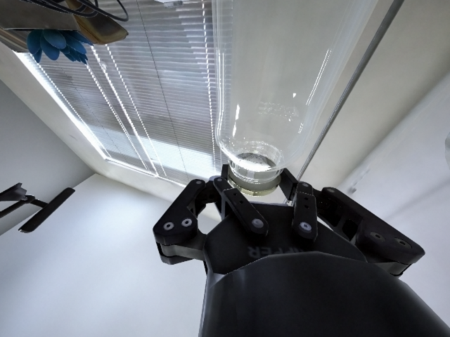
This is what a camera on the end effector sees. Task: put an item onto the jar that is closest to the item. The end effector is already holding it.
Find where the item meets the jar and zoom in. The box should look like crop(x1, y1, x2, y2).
crop(200, 120, 310, 230)
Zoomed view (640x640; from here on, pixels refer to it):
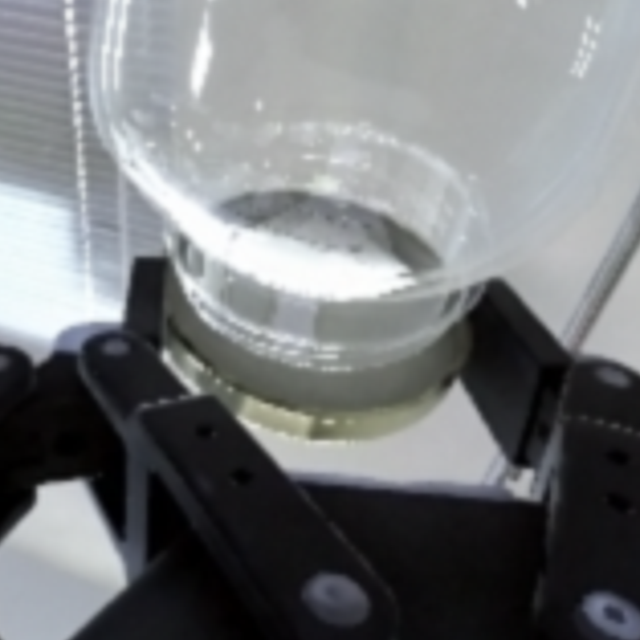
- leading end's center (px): (314, 286)
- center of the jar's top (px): (315, 263)
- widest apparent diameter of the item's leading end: 324 px
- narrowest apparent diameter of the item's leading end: 218 px
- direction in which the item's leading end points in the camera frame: [0.07, -0.70, -0.71]
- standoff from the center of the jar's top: 6 mm
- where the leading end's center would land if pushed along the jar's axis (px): (318, 264)
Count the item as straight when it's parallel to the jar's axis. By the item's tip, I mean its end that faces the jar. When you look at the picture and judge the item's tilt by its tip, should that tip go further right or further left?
The tip should go further left.
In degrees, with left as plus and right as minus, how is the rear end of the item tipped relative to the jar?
+4°
